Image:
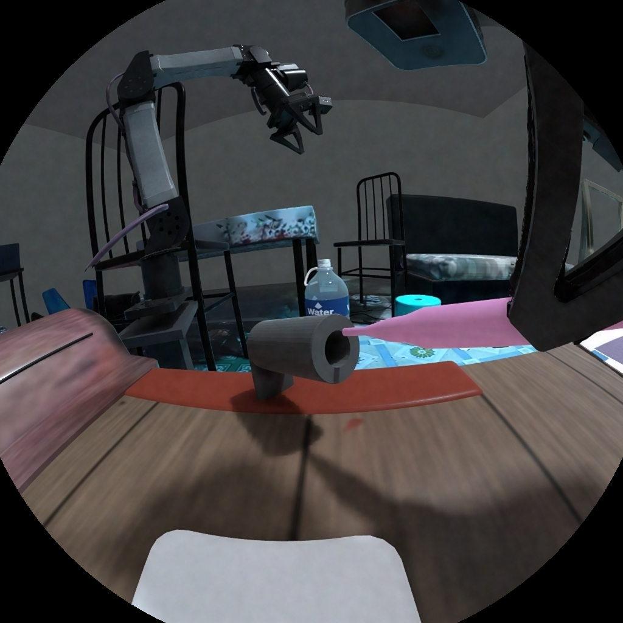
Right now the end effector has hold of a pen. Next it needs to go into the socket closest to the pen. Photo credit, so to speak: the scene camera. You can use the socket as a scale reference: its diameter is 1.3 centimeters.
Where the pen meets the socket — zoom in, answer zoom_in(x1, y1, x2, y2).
zoom_in(310, 250, 450, 390)
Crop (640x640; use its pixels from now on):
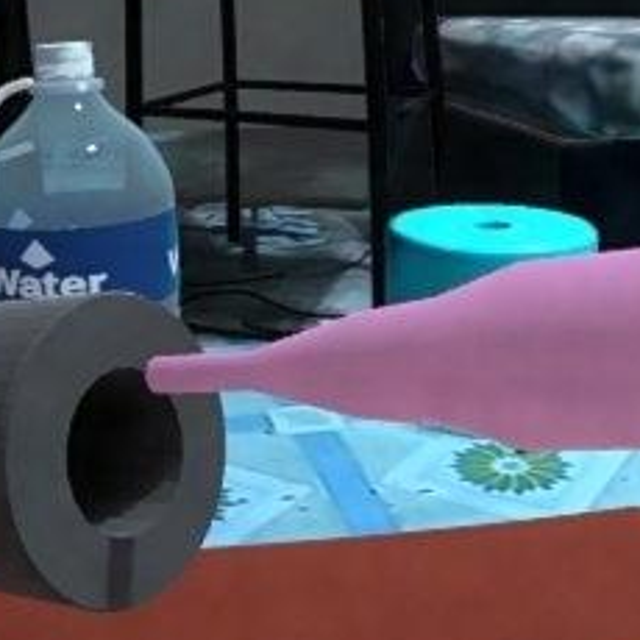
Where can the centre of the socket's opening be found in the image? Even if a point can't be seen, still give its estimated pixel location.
[127, 452]
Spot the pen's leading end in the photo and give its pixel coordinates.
[158, 375]
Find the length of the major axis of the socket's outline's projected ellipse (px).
172 px
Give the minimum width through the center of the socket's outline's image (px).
117 px
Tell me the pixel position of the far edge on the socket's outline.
[183, 451]
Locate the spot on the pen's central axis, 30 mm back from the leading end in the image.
[530, 355]
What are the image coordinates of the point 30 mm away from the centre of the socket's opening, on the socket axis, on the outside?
[492, 463]
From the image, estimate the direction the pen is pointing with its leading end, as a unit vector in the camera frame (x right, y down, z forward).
[-0.64, 0.09, 0.76]
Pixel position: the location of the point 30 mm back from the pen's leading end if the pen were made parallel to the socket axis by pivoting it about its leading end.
[532, 361]
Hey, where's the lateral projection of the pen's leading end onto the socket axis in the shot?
[149, 453]
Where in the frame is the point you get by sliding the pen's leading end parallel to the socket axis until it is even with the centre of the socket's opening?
[136, 375]
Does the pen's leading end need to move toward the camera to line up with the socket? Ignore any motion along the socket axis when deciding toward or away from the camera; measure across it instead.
yes
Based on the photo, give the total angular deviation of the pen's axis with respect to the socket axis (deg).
1°
